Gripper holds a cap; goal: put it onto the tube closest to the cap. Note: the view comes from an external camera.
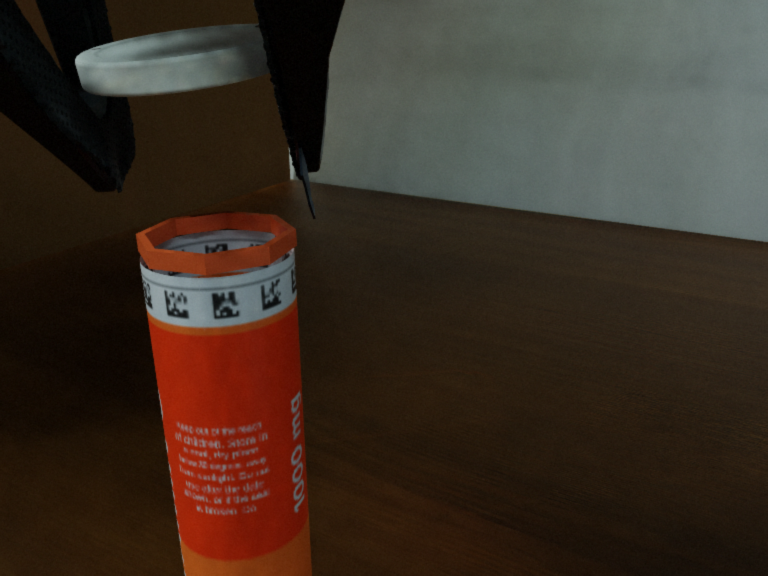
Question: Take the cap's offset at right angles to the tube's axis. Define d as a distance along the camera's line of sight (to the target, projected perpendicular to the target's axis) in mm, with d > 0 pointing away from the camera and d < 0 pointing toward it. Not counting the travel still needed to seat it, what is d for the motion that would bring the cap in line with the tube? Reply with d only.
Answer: 1.2

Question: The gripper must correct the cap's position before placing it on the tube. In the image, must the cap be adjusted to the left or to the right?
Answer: To the right

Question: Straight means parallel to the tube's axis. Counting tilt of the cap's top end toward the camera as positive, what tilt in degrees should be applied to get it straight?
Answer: -5°

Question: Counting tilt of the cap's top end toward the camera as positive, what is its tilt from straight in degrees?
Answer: 5°

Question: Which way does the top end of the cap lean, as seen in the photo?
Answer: Left
